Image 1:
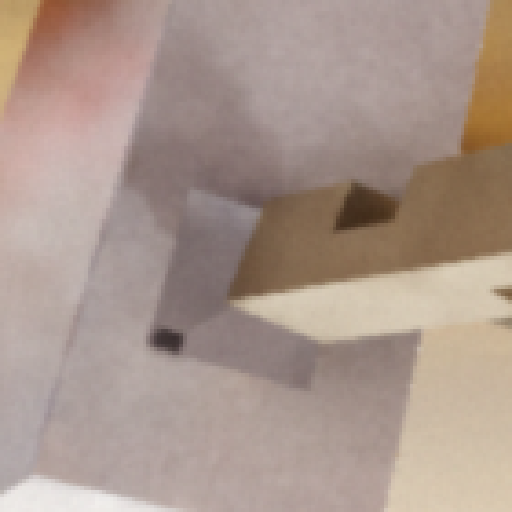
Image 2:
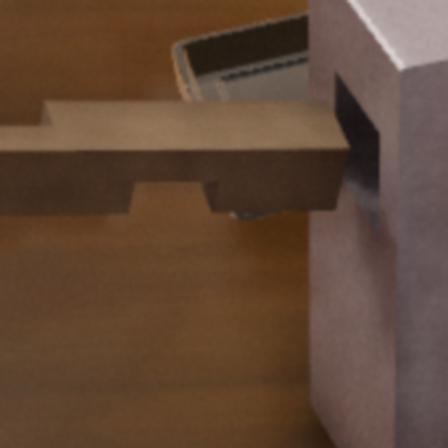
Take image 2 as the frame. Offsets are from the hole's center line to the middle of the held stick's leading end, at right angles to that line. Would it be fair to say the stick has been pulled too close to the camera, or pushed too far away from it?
pushed
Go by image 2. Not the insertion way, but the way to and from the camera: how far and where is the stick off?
3.0 mm too far from the camera
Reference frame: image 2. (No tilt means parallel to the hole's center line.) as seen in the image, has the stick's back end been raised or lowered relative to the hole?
it's been raised.
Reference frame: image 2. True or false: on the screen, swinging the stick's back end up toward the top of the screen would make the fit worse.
True
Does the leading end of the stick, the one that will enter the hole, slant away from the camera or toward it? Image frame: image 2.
away
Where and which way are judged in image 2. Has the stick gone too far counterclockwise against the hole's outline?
No
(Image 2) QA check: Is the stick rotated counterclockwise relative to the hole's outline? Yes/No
No
